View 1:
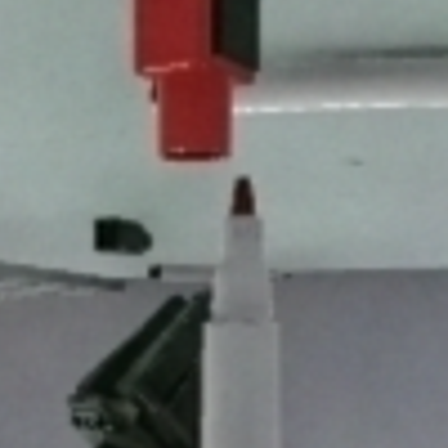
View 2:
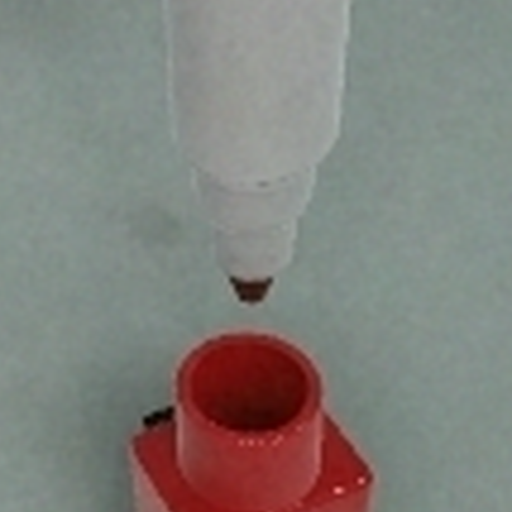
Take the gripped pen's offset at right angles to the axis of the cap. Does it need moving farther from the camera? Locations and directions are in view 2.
No.
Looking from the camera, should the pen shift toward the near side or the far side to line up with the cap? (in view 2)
Near side
